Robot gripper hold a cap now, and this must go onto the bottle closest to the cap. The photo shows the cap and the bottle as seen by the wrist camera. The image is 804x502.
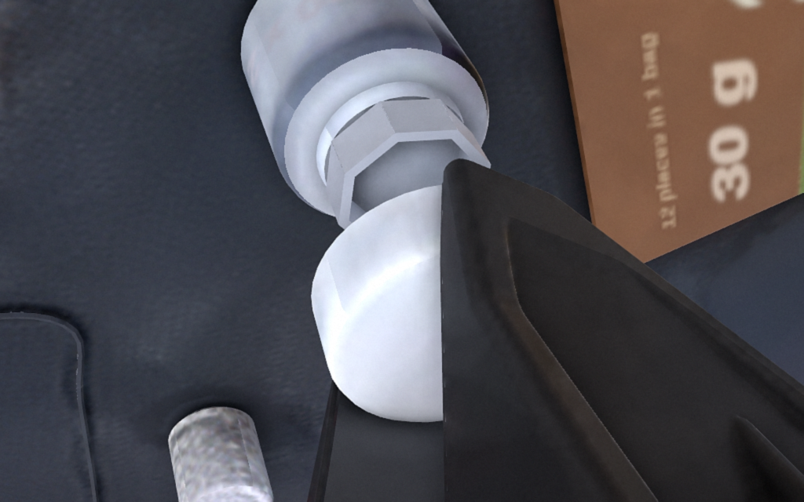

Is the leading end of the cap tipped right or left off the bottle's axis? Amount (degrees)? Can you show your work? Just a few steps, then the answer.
Leading end at (430, 271)
10 mm back along its center line: (455, 336)
If it were straight, that would be at (459, 335)
The difference has a component of 4.0 px left
At about 9.68 px/mm, that's 4.0 / 9.68 = 0.4 mm
Its rear end leans asin(0.4 / 10) = 2° that way, so its leading end points right
Answer: right, 2°
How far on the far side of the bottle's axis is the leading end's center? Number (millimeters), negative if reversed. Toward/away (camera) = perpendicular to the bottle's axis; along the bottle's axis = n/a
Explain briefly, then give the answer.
Leading end at (430, 271), bottle at (414, 194)
Gap along the axis ≈ 23.0 mm
Pushed straight on, it lands at (374, 150)
Its miss has a component of 57.2 px closer to the camera
Scale that way ≈ 5.76 px/mm
Offset = 57.2 / 5.76 = 9.9 mm
Answer: -9.9
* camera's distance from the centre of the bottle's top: 13.0 cm
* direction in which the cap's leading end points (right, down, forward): [-0.25, -0.67, 0.70]
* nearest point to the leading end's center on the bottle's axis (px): (472, 314)
